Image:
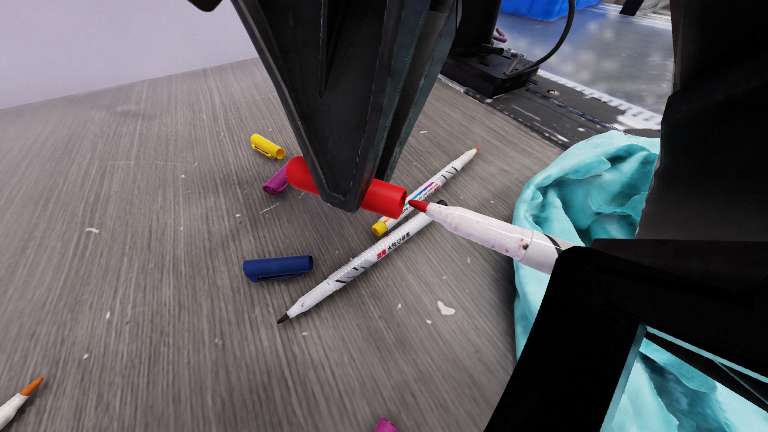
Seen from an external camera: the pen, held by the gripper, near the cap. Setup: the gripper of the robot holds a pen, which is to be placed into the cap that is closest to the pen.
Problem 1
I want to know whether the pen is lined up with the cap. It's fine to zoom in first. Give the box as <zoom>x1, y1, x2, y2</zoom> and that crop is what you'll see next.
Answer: <zoom>360, 140, 480, 260</zoom>
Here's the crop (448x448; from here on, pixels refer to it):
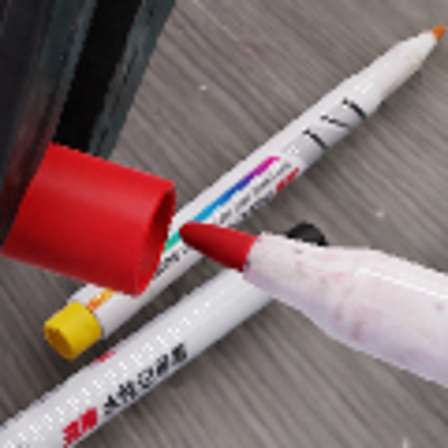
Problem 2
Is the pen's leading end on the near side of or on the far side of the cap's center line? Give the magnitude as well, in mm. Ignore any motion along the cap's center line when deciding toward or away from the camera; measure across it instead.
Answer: far side, 2 mm
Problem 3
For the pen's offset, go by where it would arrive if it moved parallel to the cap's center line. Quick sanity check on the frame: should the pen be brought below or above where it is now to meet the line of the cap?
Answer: Below
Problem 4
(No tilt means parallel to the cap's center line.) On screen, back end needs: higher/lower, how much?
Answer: Higher, 4°
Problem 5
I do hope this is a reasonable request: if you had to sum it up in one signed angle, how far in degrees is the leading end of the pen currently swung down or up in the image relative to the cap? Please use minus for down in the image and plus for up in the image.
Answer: +4°
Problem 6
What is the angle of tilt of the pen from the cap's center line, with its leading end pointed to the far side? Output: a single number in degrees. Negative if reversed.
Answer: 8
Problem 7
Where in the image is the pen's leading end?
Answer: (180, 229)
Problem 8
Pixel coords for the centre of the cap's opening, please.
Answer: (156, 241)
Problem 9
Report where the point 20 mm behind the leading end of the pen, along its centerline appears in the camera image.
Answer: (401, 313)
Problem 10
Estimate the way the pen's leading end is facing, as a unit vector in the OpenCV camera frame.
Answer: [-0.86, -0.36, 0.37]
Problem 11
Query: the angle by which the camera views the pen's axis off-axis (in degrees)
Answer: 73°
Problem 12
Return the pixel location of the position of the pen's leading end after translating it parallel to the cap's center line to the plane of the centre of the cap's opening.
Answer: (165, 224)
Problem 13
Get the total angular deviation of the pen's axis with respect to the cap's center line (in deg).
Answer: 9°
